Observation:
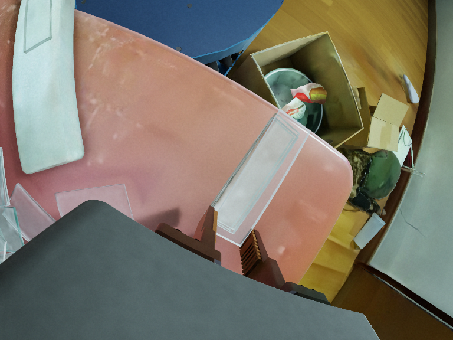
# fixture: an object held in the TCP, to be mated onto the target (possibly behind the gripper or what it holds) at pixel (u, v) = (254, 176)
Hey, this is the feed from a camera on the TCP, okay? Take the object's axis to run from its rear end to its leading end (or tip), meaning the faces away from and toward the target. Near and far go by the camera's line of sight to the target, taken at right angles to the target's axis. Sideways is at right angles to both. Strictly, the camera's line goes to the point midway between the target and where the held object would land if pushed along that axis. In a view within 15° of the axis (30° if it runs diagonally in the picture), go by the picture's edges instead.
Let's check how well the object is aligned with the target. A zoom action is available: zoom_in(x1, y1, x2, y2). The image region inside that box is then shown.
zoom_in(120, 80, 340, 300)
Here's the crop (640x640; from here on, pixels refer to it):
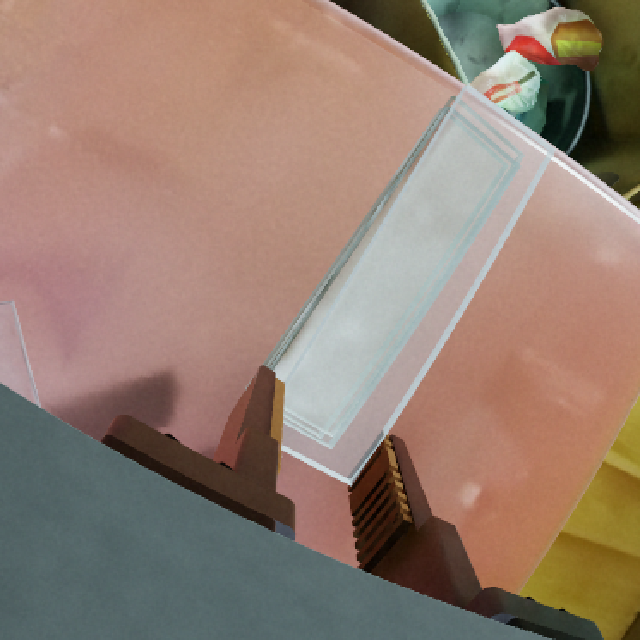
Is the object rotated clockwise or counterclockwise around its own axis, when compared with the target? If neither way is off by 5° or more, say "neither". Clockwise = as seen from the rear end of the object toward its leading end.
neither
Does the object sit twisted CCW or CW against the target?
It sits twisted 3° CCW.
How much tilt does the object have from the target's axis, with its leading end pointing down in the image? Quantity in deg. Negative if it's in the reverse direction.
0
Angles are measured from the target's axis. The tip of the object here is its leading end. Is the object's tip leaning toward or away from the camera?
It's leaning away from the camera.
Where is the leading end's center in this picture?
(408,287)
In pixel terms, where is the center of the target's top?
(392,281)
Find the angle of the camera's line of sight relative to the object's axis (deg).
17°
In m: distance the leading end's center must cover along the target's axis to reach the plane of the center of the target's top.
0.0112 m
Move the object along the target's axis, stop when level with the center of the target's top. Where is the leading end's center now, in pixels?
(392,279)
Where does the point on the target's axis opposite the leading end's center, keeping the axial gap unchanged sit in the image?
(408,289)
